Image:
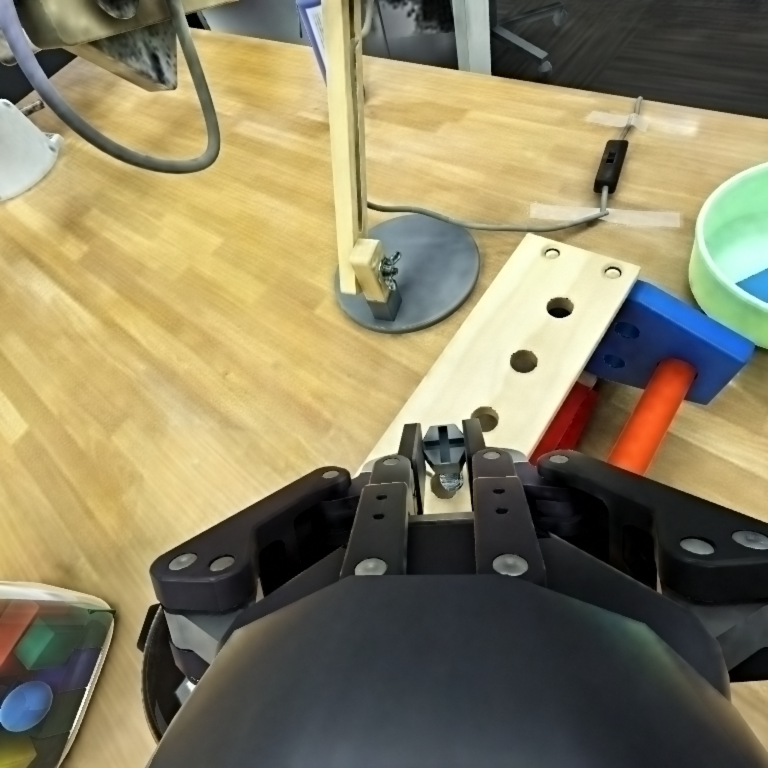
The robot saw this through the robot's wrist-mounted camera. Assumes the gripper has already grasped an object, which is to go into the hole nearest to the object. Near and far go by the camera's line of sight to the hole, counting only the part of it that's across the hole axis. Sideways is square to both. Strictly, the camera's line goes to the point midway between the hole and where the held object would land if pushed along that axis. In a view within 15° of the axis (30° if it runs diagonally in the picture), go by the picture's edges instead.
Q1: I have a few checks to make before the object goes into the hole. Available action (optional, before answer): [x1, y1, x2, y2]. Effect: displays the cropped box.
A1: [400, 440, 500, 540]
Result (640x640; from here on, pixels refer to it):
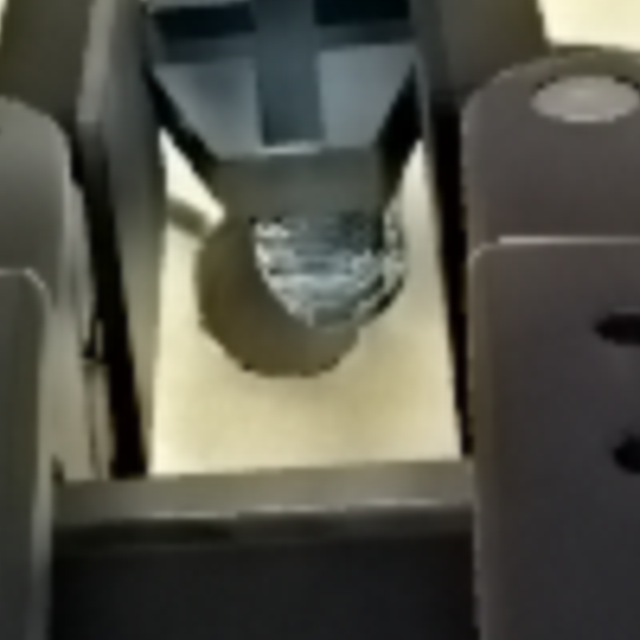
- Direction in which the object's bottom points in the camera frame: [0.20, 0.51, 0.84]
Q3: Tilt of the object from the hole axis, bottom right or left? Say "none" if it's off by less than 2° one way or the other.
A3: Left
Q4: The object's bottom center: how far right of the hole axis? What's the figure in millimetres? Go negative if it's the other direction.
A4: 3.7
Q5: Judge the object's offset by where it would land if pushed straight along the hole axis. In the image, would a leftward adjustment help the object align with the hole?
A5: Yes
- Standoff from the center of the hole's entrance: 2.0 mm
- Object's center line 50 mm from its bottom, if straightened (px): (250, 82)
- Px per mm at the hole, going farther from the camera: 12.7
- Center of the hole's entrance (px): (285, 282)
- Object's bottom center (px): (341, 287)
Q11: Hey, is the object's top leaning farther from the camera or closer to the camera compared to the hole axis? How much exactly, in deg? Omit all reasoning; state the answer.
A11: Farther, 2.3°
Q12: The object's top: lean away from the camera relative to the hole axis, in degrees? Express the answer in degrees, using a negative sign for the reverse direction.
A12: 2.3
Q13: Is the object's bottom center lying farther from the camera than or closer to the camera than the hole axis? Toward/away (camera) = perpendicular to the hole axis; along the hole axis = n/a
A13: Closer
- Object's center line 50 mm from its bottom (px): (283, 33)
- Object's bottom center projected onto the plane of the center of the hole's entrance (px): (344, 293)
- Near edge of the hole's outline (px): (325, 367)
